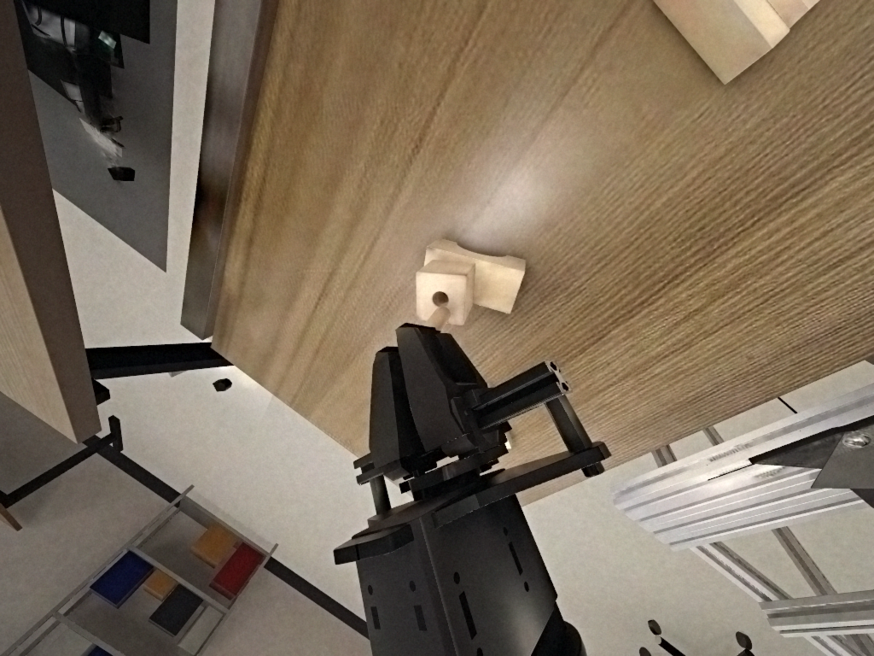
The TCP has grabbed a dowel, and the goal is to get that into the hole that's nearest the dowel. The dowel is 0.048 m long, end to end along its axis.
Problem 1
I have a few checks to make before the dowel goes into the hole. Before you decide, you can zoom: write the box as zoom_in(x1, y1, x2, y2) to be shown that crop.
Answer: zoom_in(390, 270, 490, 370)
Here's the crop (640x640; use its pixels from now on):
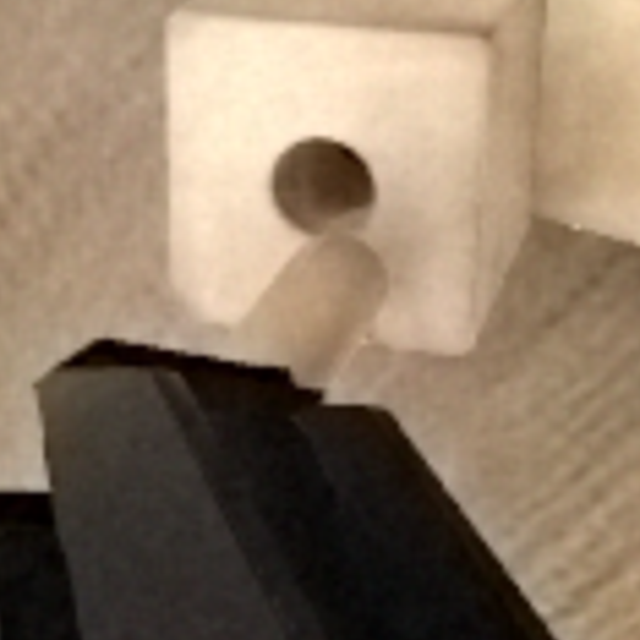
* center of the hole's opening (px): (322, 190)
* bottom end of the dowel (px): (339, 279)
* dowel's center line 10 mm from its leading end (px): (306, 325)
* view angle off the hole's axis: 27 degrees
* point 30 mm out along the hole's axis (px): (210, 336)
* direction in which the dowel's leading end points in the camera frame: [0.29, -0.43, 0.85]
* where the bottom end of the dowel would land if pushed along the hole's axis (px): (346, 269)

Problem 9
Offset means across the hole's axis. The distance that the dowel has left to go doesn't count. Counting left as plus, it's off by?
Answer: -2.3 mm

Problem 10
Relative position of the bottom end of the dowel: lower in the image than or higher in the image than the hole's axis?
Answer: lower

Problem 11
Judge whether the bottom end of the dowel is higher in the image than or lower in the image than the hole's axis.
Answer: lower

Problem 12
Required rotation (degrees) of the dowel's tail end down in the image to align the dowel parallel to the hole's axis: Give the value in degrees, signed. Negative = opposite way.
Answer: 1
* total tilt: 1 degree
